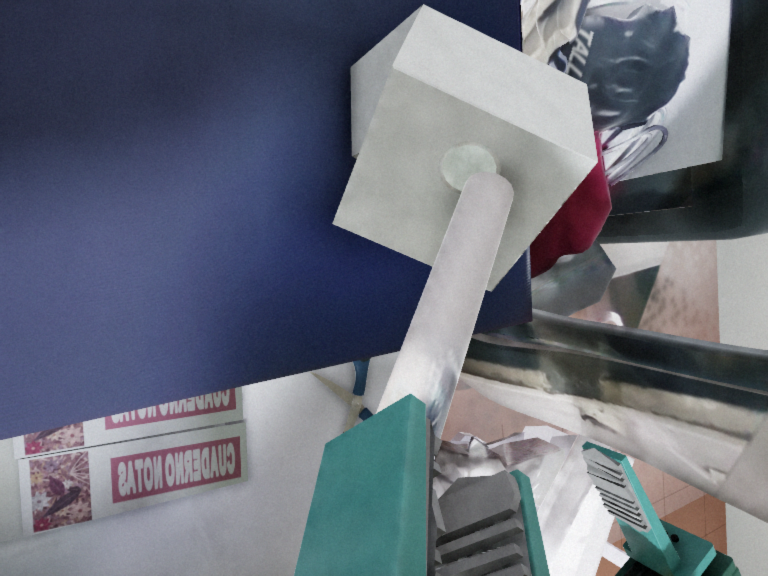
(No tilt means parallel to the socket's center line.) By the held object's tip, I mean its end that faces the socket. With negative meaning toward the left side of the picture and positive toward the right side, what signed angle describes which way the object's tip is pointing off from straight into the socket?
+8°
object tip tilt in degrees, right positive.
8
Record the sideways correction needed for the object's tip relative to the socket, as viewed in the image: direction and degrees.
Left, 8°
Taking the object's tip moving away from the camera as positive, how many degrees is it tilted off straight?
-9°
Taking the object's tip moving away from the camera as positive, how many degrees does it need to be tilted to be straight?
9°
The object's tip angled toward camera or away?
toward
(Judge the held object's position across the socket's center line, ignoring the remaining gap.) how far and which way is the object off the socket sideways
7 mm right
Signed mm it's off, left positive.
-7 mm
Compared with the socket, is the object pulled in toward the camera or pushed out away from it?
Pushed out
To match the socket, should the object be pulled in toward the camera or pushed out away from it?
Pulled in
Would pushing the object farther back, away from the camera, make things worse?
Yes
